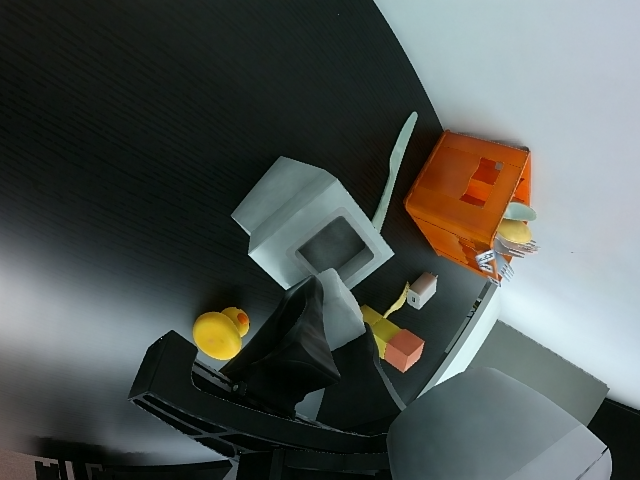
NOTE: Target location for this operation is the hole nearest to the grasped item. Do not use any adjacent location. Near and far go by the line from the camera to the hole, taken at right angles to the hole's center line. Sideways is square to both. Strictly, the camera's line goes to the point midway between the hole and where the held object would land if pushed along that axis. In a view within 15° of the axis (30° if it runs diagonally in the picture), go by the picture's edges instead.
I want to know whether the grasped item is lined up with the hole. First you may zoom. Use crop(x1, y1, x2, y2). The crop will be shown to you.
crop(210, 220, 410, 420)
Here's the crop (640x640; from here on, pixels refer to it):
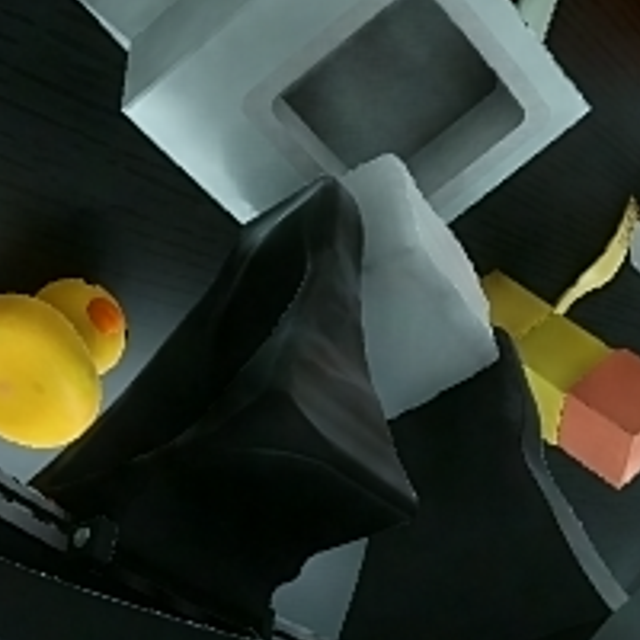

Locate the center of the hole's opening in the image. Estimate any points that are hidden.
(402, 112)

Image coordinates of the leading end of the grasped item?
(359, 249)

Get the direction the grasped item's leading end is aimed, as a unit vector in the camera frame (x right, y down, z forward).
[-0.12, -0.42, 0.90]

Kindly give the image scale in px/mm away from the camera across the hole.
4.8

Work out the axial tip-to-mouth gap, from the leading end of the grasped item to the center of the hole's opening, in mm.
8 mm

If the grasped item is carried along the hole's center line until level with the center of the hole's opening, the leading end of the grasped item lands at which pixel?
(351, 226)

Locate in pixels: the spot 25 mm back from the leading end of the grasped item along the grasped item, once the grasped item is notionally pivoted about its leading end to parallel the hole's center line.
(387, 332)

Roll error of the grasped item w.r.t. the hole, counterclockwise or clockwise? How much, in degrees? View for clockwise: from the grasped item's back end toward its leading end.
Clockwise, 7 degrees

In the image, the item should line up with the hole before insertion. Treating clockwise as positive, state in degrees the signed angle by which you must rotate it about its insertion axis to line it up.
-7°

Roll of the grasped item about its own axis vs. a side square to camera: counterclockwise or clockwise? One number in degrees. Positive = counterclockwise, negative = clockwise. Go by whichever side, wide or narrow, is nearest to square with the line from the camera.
21

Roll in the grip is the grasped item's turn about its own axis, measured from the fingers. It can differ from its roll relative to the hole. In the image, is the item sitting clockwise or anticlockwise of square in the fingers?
clockwise

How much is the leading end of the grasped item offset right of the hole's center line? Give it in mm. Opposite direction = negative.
-17

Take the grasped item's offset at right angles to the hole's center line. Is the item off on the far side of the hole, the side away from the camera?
Yes

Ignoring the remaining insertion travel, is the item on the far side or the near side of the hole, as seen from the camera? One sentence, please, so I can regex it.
It is on the far side.
